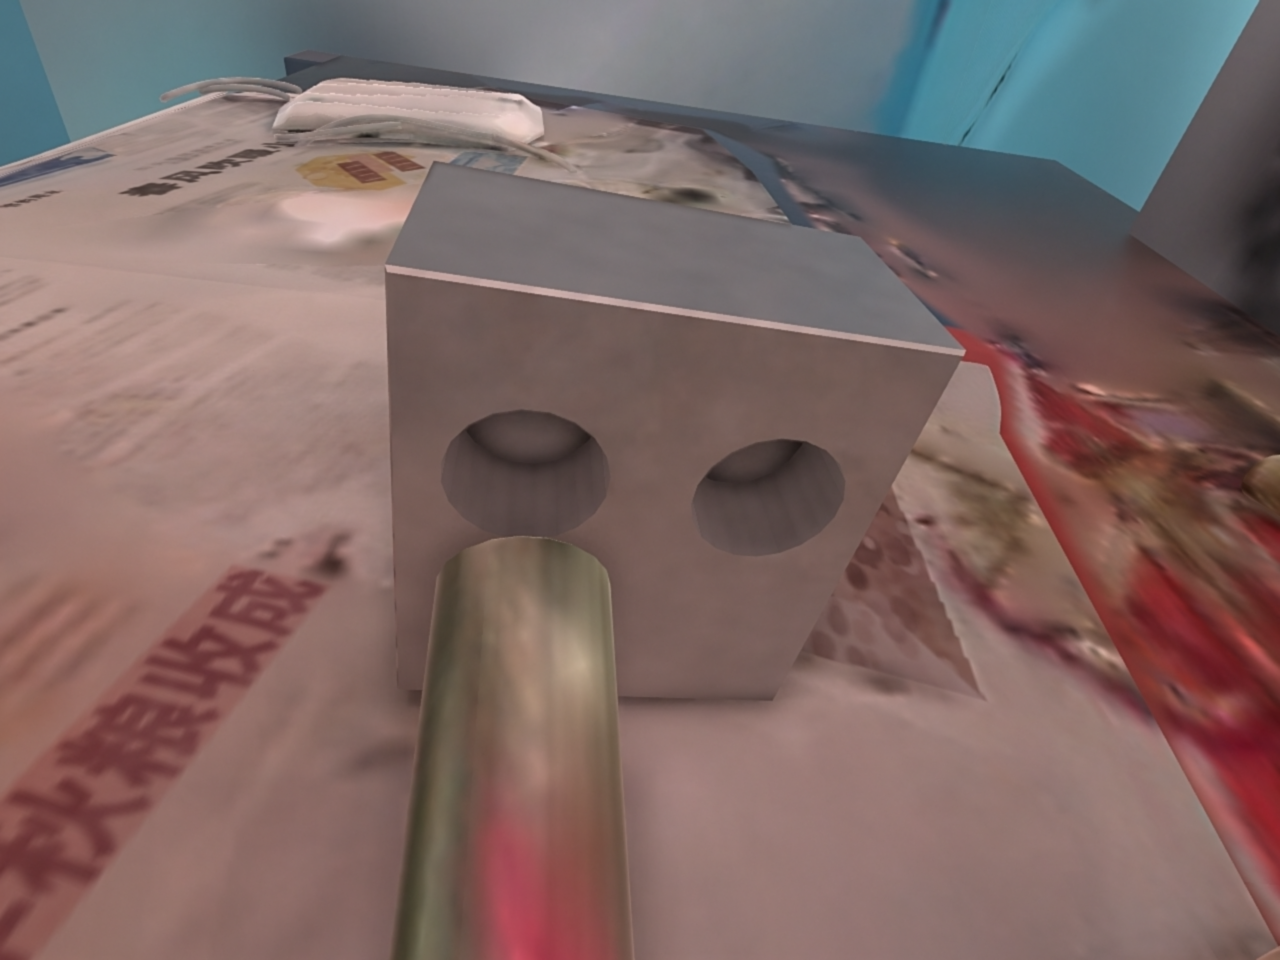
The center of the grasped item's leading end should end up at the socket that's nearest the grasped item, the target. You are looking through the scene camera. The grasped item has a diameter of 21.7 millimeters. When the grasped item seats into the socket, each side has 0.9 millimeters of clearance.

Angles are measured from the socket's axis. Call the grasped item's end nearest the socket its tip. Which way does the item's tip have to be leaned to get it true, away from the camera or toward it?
Away
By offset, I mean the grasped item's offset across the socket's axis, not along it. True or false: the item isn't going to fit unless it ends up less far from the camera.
True
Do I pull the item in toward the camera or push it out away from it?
Pull it in toward the camera, 5 mm.
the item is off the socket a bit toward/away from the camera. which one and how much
away, 5 mm
